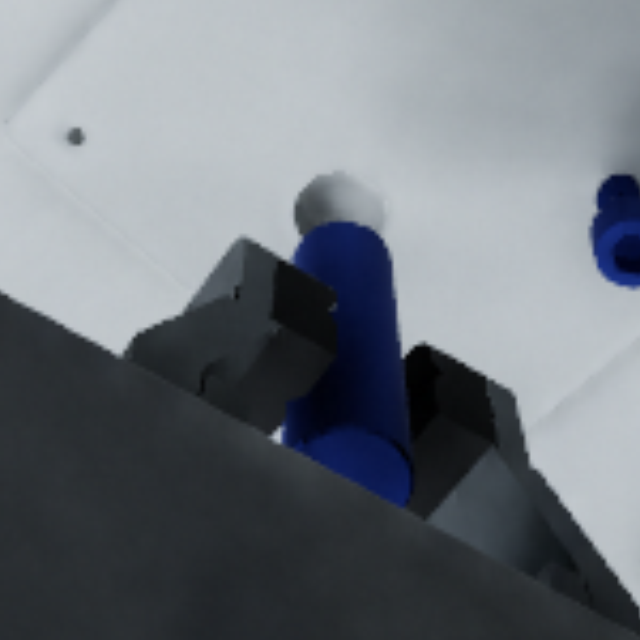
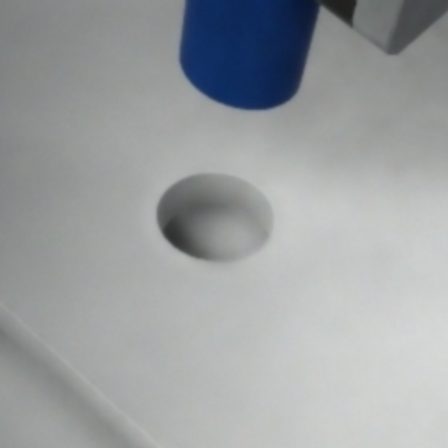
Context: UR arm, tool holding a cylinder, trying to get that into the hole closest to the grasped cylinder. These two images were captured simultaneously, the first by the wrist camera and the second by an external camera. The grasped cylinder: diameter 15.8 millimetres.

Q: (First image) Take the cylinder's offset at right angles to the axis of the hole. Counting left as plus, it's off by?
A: -1.9 mm
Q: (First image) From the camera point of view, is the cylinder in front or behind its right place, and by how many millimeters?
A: In front, 5.4 mm
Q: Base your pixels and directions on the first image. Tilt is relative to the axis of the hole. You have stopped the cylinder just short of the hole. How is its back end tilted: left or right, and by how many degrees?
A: Right, 7°
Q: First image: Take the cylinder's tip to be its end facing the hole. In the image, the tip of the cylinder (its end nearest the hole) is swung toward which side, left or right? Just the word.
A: left
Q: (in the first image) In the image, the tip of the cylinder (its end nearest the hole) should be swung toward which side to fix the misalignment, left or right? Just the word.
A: right
